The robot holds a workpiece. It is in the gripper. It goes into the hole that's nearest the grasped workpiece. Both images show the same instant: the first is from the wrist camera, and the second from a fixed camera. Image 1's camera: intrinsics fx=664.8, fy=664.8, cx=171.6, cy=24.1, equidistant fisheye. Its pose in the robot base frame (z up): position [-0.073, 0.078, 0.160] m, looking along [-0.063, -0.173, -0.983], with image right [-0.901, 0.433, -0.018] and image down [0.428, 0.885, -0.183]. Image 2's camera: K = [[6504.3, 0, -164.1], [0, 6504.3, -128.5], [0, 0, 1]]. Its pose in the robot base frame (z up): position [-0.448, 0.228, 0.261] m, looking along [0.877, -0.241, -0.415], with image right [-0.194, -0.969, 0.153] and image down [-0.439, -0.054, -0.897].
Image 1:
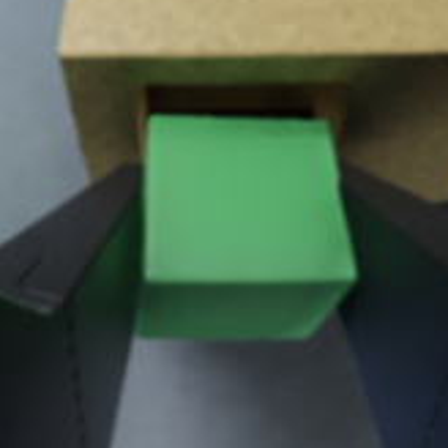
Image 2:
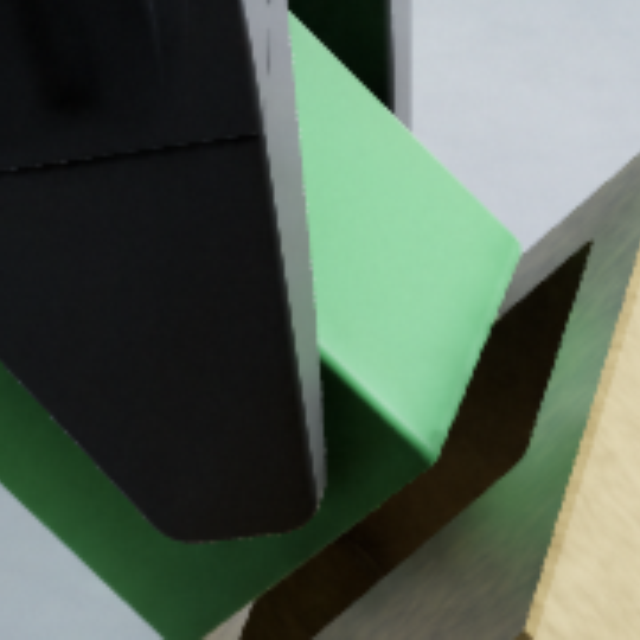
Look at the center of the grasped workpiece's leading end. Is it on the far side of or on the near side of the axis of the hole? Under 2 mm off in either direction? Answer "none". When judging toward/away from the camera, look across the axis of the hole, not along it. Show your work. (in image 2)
Image 2: leading end at (368, 463), hole at (403, 477)
Image 1: leading end at (229, 155), hole at (239, 139)
Let g be the gap along the axis, d the offset away from image 2's camera, and s the offset downward in image 2
s ≈ 1.0 mm
In image 2 it looks 2.4 mm out along the axis: 0.98 g + 0.22 d = 2.4
In image 1 it looks -2.0 mm across the axis (right is positive): -0.94 d + 0.35 s = -2.0
Solving: g = 1.9 mm, d = 2.5 mm
=> Far side
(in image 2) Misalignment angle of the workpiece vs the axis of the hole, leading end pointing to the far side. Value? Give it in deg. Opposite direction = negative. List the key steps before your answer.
Leading end at (368, 463)
10 mm back along its center line: (265, 364)
If it were straight, that would be at (263, 365)
The difference has a component of 0.6 px to the near side
At about 2.78 px/mm, that's 0.6 / 2.78 = 0.2 mm
Its back end leans asin(0.2 / 10) = 1° that way, so its leading end points to the far side
=> +1
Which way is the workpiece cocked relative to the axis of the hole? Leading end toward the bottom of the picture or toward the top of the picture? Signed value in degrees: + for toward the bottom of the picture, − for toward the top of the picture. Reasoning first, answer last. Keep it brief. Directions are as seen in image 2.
Leading end at (368, 463)
10 mm back along its center line: (265, 364)
If it were straight, that would be at (263, 365)
The difference has a component of 2.3 px toward the top of the picture
At about 14.55 px/mm, that's 2.3 / 14.55 = 0.2 mm
Its back end leans asin(0.2 / 10) = 1° that way, so its leading end points toward the bottom of the picture
=> +1
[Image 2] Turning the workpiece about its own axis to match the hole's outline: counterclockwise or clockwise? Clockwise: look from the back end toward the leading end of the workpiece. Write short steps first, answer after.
Across its leading end, its midline runs from (243, 558) to (496, 366)
Matched to the hole, that would run from (239, 568) to (500, 355)
So it's rolled about 6° clockwise
=> Counterclockwise
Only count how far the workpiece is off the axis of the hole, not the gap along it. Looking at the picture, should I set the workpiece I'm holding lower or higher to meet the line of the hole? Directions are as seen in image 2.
higher
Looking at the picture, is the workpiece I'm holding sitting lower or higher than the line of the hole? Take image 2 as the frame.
lower
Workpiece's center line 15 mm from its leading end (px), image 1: (234, 232)
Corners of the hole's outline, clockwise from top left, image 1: (133, 84), (355, 81), (323, 181), (144, 184)
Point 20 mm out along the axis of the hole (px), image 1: (246, 245)
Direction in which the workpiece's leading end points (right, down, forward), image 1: [-0.01, -0.71, 0.70]
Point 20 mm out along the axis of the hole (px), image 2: (193, 279)
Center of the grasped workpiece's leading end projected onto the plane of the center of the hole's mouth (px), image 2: (388, 482)
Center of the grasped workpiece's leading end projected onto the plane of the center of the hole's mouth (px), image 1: (228, 145)
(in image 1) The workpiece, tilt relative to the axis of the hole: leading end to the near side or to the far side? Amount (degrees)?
1 degree to the far side
